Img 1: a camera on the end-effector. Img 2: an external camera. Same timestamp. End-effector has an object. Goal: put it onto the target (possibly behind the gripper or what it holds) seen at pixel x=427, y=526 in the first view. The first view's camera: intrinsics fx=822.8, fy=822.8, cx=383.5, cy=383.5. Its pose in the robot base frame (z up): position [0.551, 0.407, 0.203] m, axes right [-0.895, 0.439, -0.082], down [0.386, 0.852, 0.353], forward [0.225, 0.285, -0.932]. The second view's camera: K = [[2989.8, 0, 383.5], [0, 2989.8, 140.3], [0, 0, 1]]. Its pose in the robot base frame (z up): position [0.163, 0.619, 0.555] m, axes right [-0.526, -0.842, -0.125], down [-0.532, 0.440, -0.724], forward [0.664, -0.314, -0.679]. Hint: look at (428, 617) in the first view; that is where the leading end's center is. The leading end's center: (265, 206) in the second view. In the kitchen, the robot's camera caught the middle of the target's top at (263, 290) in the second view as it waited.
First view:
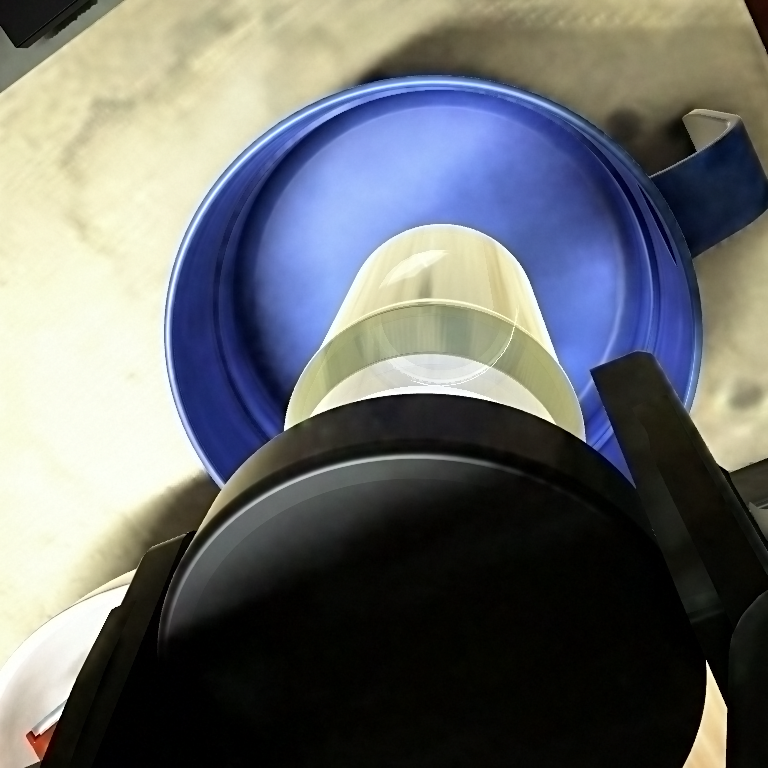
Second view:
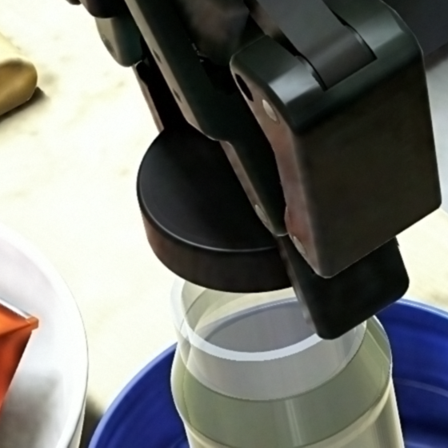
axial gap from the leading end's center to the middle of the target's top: 24.8 mm
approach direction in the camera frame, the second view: [0.12, 0.72, 0.68]
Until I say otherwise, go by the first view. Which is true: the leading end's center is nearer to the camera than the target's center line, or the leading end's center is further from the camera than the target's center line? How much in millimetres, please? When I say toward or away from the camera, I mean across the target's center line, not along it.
nearer, 4.0 mm
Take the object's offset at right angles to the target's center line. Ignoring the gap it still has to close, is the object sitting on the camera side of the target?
Yes
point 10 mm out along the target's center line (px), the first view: (424, 569)
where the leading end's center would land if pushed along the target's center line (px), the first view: (434, 500)
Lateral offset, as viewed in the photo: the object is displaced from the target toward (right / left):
Right
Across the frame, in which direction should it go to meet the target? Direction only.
left
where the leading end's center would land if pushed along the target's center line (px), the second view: (282, 290)
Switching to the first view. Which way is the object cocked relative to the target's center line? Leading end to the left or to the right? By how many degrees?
right, 1°
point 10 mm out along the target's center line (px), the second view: (256, 257)
